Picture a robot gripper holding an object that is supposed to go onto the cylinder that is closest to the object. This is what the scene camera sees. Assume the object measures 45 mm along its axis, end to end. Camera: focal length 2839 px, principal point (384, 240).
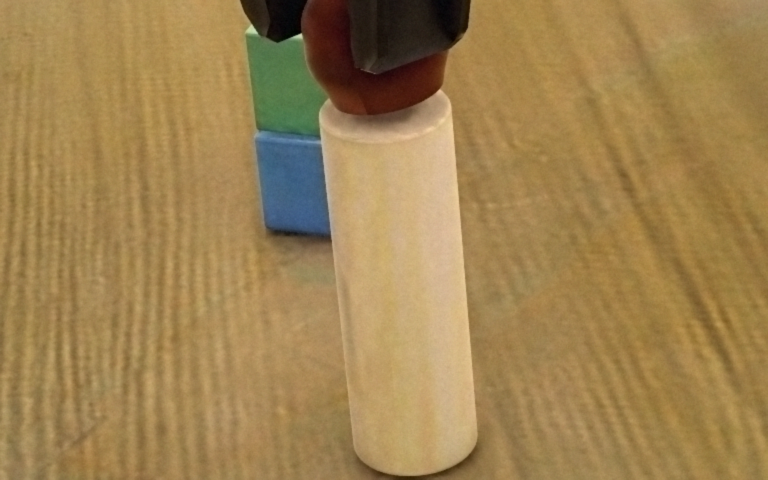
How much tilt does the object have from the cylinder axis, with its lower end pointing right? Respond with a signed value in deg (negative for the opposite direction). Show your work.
Lower end at (388, 89)
10 mm back along its center line: (378, 48)
If it were straight, that would be at (384, 49)
The difference has a component of 5.6 px left
At about 4.56 px/mm, that's 5.6 / 4.56 = 1.2 mm
Its tail end leans asin(1.2 / 10) = 7° that way, so its lower end points right
Answer: +7

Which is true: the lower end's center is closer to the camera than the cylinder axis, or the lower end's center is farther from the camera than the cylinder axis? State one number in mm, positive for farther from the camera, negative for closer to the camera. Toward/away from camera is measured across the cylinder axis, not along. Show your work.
Lower end at (388, 89), cylinder at (384, 107)
Gap along the axis ≈ 3.5 mm
Pushed straight on, it lands at (389, 104)
Its miss has a component of 2.8 px farther from the camera
Scale that way ≈ 2.08 px/mm
Offset = 2.8 / 2.08 = 1.3 mm
Answer: +1.3

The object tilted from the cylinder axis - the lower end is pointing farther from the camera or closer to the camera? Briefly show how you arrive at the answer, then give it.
Lower end at (388, 89)
10 mm back along its center line: (378, 48)
If it were straight, that would be at (384, 49)
The difference has a component of 1.4 px farther from the camera
At about 2.02 px/mm, that's 1.4 / 2.02 = 0.7 mm
Its tail end leans asin(0.7 / 10) = 4° that way, so its lower end points closer to the camera
Answer: Closer
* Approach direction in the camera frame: [0.08, 0.86, 0.50]
